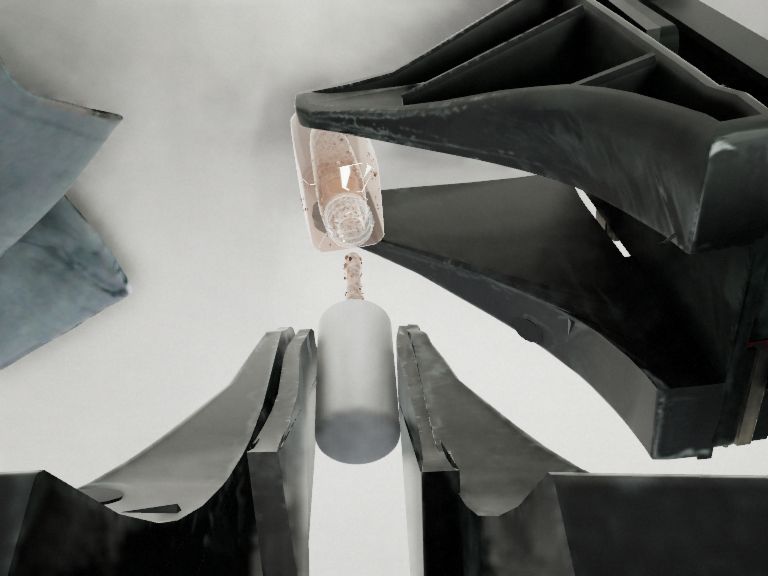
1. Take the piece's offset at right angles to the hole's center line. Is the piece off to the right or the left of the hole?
It's off to the left.
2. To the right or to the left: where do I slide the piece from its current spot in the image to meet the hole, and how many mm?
To the right, 1.4 mm
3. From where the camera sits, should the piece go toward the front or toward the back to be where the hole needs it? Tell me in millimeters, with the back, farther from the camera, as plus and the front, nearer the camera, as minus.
+0.8 mm
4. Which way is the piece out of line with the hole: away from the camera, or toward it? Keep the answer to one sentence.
It is out of line toward the camera.
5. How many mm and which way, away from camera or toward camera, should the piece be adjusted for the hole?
0.8 mm away from the camera.
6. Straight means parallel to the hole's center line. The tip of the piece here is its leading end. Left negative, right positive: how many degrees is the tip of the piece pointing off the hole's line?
7°
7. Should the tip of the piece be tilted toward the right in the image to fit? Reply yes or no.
no
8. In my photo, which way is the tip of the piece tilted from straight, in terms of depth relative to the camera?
Toward the camera
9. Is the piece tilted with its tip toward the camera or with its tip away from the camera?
It's tilted 2° with its tip toward the camera.
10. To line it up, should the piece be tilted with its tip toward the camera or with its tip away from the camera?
Tilt it 2° with its tip away from the camera.
